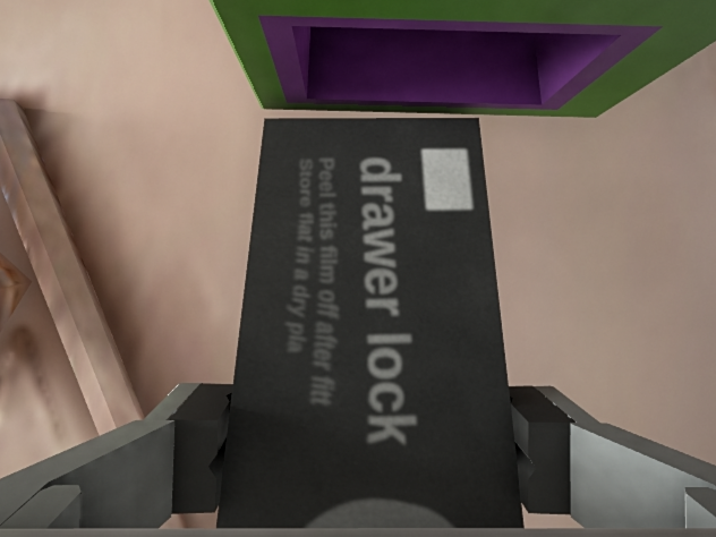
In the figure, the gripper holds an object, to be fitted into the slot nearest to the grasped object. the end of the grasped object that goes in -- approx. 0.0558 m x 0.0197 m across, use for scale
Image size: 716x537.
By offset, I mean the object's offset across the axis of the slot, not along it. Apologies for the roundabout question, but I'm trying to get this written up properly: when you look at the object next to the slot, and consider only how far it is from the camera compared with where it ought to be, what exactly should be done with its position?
Move it closer to the camera

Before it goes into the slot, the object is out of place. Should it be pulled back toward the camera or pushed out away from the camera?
Pulled back

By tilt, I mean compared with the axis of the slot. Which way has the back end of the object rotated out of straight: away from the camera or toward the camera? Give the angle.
Away from the camera, 2°

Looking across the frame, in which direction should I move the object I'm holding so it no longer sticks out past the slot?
To the right.

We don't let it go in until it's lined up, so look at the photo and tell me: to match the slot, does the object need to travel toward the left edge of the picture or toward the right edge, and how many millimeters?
Toward the right edge, 17 mm
